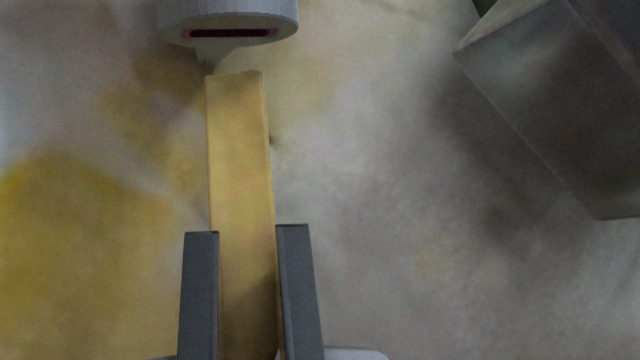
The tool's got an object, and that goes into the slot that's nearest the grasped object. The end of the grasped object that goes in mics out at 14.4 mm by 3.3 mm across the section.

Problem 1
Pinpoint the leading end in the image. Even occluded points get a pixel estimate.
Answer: [233, 73]
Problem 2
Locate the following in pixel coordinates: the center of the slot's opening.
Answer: [230, 33]
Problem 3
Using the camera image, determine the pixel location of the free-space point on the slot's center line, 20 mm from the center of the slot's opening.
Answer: [236, 121]
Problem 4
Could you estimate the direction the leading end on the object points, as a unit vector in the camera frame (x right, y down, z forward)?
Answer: [-0.09, -0.95, 0.29]
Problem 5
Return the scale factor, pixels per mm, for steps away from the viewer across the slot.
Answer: 1.1
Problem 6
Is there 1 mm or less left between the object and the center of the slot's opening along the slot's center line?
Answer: No
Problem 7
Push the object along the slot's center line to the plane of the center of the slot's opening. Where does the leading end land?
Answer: [230, 36]
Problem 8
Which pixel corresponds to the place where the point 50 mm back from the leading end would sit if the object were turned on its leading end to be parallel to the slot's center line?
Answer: [248, 292]
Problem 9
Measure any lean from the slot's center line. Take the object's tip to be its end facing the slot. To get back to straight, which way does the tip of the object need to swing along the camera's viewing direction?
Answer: Toward the camera
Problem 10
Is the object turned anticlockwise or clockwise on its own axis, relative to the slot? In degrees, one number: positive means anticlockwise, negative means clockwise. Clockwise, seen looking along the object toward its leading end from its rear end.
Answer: 17
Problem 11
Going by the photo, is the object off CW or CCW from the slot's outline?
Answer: It's off 17° CCW.
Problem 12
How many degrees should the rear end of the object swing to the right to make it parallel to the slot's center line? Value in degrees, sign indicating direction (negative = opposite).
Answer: 0
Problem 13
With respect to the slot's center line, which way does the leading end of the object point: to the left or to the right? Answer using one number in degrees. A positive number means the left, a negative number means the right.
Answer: 0
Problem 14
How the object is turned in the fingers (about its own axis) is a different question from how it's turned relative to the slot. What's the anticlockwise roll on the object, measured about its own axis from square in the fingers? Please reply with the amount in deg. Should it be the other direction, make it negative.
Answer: 6
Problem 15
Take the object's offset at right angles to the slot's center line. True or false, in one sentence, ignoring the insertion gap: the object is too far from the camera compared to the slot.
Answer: True, it is too far from the camera.
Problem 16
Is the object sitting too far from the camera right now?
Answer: Yes
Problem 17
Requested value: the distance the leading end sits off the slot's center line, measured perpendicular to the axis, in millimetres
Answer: 3 mm
